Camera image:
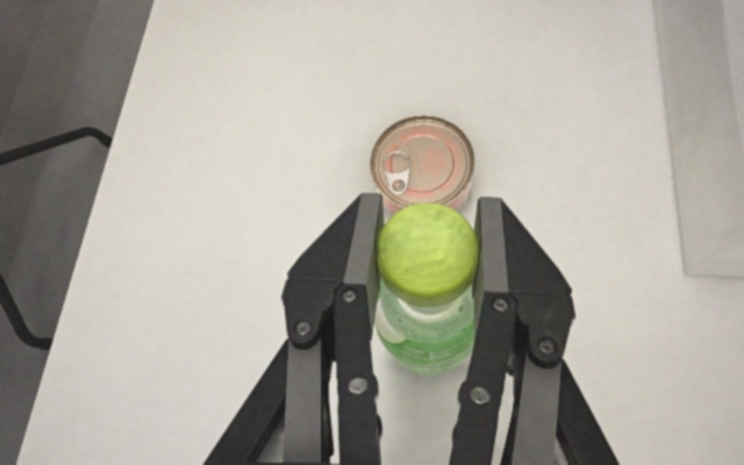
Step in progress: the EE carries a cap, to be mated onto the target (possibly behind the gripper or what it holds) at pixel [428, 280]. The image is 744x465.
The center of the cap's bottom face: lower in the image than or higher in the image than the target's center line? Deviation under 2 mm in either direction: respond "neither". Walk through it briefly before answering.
Lower end at (427, 259), target at (428, 280)
Gap along the axis ≈ 55.9 mm
Pushed straight on, it lands at (429, 294)
Its miss has a component of 14.2 px down in the image
Scale that way ≈ 2.34 px/mm
Offset = 14.2 / 2.34 = 6.1 mm
Final answer: Lower
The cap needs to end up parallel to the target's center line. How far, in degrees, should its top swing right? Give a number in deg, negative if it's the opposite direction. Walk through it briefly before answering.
Lower end at (427, 259)
10 mm back along its center line: (426, 248)
If it were straight, that would be at (426, 251)
The difference has a component of 0.2 px right
At about 3.42 px/mm, that's 0.2 / 3.42 = 0.1 mm
Its top leans asin(0.1 / 10) = 1° that way, so its lower end points left
Final answer: -1
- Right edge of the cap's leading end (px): (477, 258)
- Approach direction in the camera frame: [0.12, 0.31, 0.94]
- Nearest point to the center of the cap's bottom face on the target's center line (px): (426, 241)
